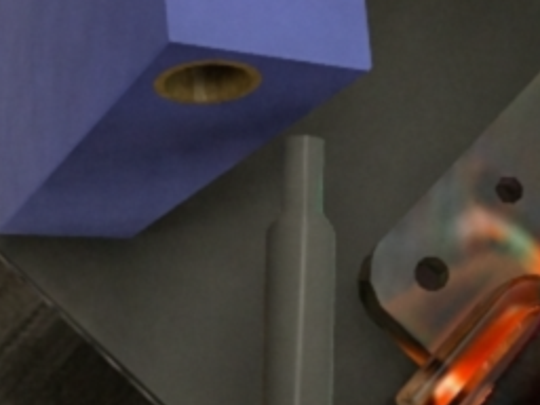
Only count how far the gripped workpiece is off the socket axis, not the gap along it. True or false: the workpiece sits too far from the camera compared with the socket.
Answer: True
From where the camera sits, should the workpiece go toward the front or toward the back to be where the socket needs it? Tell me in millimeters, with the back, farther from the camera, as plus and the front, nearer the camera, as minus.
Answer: -12.5 mm
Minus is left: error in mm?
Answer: 12.0 mm
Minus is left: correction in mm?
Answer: -12.0 mm
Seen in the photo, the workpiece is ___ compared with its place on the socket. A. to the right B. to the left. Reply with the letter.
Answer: A
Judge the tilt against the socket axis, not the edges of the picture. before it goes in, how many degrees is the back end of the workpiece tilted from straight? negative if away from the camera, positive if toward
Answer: -4.8°
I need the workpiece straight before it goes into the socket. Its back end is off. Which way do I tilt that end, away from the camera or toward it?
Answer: Toward the camera.
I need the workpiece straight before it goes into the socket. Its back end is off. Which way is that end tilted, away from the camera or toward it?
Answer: Away from the camera.
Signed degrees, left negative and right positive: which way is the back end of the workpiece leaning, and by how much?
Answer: -6.8°
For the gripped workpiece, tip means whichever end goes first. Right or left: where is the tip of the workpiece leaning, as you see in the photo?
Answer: right
